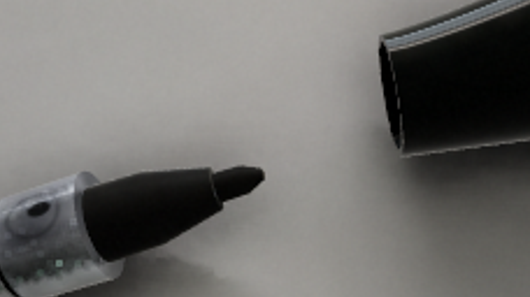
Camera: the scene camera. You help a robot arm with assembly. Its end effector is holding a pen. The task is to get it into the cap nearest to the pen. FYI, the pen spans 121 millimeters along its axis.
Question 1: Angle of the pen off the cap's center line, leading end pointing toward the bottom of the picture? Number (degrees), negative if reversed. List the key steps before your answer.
Leading end at [265, 173]
30 mm back along its center line: [60, 236]
If it were straight, that would be at [57, 210]
The difference has a component of 25.5 px toward the bottom of the picture
At about 7.04 px/mm, that's 25.5 / 7.04 = 3.6 mm
Its back end leans asin(3.6 / 30) = 7° that way, so its leading end points toward the top of the picture
Final answer: -7
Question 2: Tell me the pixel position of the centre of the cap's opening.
[390, 96]
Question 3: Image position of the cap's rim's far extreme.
[385, 99]
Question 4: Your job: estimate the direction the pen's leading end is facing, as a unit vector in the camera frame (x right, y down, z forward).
[0.94, -0.29, -0.19]
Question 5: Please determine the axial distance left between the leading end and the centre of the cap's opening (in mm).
17.2 mm
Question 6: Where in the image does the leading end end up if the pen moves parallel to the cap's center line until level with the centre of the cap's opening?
[400, 148]
